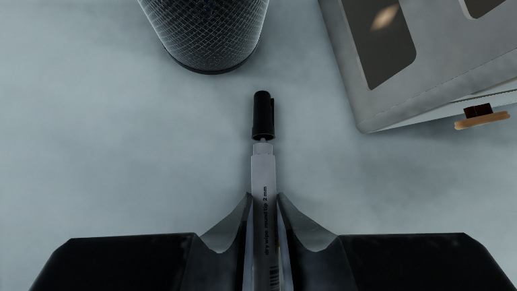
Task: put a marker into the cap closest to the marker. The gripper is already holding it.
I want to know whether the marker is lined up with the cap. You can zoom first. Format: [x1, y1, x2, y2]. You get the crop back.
[230, 100, 340, 210]
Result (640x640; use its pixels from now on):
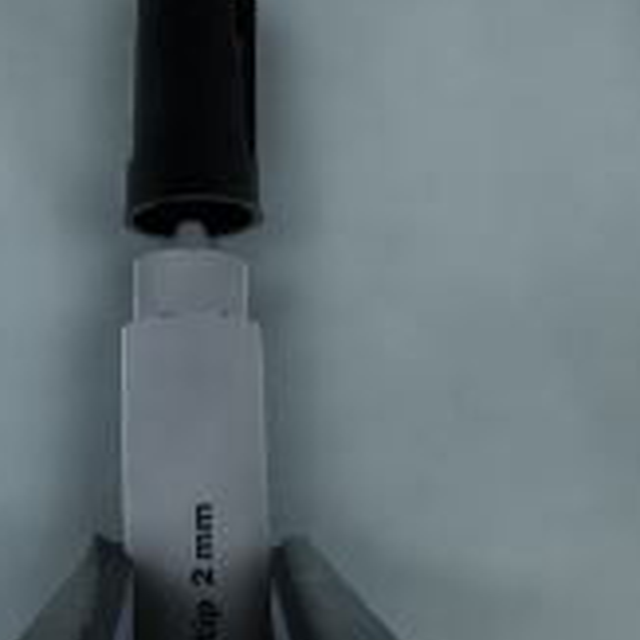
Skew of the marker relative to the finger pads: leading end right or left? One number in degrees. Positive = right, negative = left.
0
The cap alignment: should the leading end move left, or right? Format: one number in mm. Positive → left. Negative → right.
-0.4
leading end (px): [190, 221]
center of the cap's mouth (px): [193, 219]
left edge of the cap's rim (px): [133, 221]
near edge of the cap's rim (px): [192, 199]
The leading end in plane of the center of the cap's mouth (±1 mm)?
yes
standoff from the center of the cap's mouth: 0.7 mm
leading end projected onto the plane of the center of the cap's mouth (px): [190, 215]
